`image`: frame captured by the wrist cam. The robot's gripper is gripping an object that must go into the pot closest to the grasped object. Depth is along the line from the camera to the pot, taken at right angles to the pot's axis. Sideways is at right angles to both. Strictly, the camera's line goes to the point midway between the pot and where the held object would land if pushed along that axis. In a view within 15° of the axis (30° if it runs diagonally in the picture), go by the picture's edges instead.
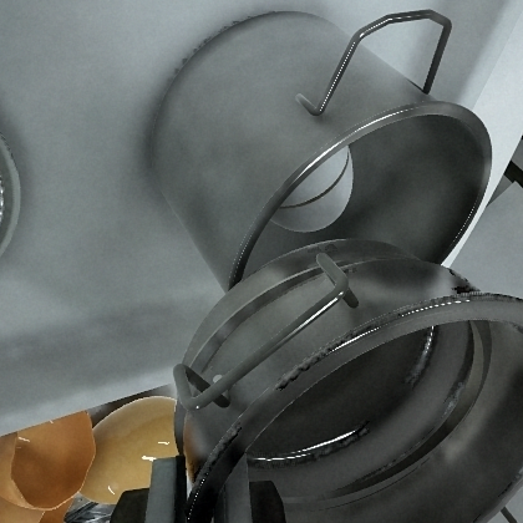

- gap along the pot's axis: 17 mm
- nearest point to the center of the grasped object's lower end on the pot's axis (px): [405, 284]
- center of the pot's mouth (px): [371, 246]
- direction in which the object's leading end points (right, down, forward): [-0.39, -0.49, 0.78]
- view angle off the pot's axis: 60°
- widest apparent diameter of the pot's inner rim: 299 px
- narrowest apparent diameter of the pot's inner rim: 152 px
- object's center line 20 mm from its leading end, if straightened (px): [355, 414]
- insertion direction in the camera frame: [-0.52, -0.66, 0.55]
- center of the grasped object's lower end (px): [316, 358]
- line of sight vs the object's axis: 48°
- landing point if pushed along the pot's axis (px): [287, 317]
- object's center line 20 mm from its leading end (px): [346, 406]
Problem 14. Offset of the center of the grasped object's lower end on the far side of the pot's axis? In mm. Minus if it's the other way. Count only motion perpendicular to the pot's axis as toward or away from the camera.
2
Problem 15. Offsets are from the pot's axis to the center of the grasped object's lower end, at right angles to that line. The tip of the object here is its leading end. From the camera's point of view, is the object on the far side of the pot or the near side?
The far side
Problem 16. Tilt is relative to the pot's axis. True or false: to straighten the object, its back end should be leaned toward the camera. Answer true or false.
false
